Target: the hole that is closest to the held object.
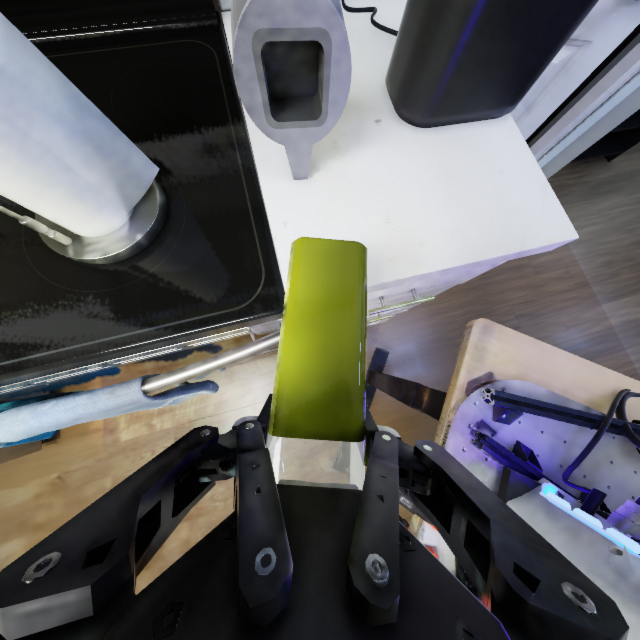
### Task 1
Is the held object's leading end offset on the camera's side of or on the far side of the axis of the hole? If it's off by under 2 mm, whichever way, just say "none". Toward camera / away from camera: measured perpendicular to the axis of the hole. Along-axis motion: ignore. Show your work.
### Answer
Leading end at [327, 258], hole at [294, 86]
Gap along the axis ≈ 204.0 mm
Pushed straight in, it lands at [302, 80]
Its miss has a component of 4.3 px towards the camera
Scale that way ≈ 1.32 px/mm
Offset = 4.3 / 1.32 = 3.3 mm
Answer: camera's side

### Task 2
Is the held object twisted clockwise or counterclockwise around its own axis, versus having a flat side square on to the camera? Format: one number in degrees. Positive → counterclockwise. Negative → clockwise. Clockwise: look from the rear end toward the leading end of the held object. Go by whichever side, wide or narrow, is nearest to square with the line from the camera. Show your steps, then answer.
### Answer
Across its leading end, its midline runs from [296, 256] to [359, 261]
Square to the camera, that would run from [296, 256] to [359, 260]
So it's rolled about 2° clockwise
Answer: -2

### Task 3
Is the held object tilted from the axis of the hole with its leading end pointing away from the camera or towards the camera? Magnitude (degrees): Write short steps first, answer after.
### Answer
If it were straight, the held object would be seen about 62° from end-on
It's seen about 58° from end-on
Its rear end leans 62 - 58 = 4° towards the camera, so its leading end points away from the camera
Answer: 4° away

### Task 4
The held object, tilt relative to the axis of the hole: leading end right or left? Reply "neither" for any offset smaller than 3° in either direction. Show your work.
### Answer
Leading end at [327, 258]
50 mm back along its center line: [323, 315]
If it were straight, that would be at [335, 316]
The difference has a component of 11.9 px left
At about 1.26 px/mm, that's 11.9 / 1.26 = 9.4 mm
Its rear end leans asin(9.4 / 50) = 11° that way, so its leading end points right
Answer: right
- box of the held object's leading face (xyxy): [292, 234, 368, 275]
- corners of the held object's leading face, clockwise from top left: [292, 234], [368, 241], [352, 275], [298, 271]
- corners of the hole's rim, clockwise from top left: [258, 41], [324, 40], [321, 120], [272, 122]
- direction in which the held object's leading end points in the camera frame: [0.07, -0.97, 0.24]
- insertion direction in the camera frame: [-0.12, -0.97, 0.19]
